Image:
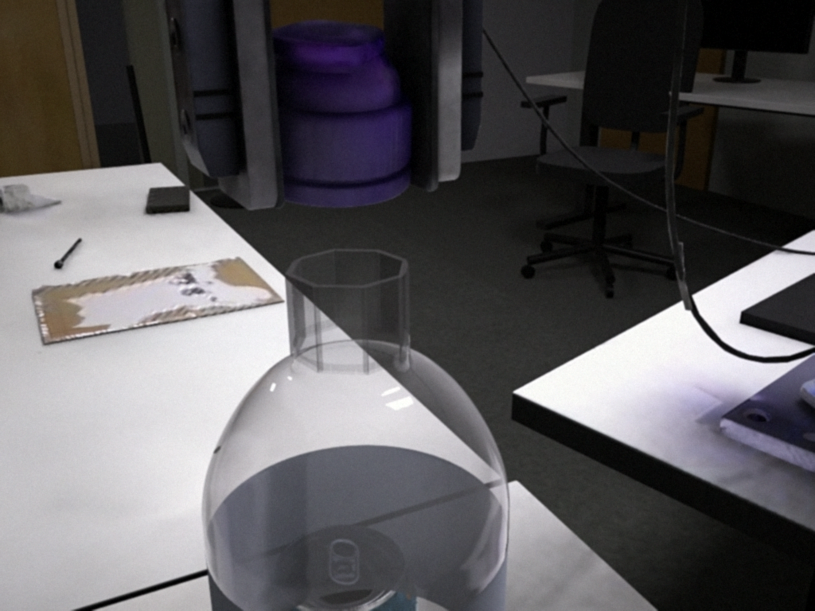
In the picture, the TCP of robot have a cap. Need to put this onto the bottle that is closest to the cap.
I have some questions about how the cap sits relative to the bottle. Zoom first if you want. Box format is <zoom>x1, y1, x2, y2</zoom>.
<zoom>90, 0, 510, 420</zoom>
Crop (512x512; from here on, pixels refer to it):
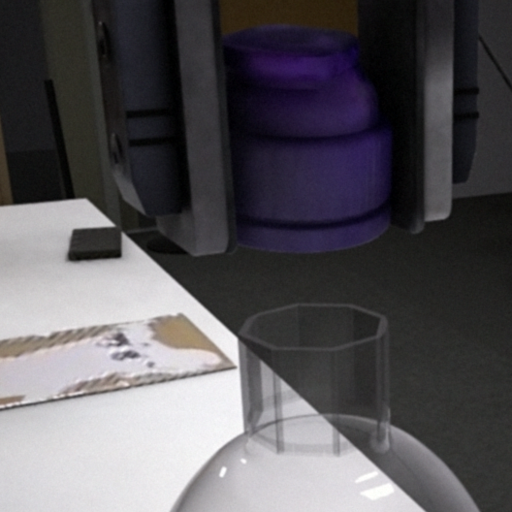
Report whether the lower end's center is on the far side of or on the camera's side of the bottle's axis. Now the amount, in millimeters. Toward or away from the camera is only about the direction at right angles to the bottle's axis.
1 mm to the camera's side
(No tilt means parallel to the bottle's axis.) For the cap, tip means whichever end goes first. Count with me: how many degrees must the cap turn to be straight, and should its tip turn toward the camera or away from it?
7.7 degrees, toward the camera.
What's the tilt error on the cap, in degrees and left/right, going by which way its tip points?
2.7° left
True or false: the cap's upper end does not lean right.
false
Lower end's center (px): (293, 216)
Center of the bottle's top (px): (314, 324)
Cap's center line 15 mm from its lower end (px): (293, 126)
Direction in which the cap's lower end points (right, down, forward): [-0.05, 0.87, 0.49]
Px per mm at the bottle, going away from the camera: 1.9
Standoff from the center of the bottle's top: 19 mm
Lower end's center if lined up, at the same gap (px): (310, 214)
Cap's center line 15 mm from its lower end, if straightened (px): (289, 123)
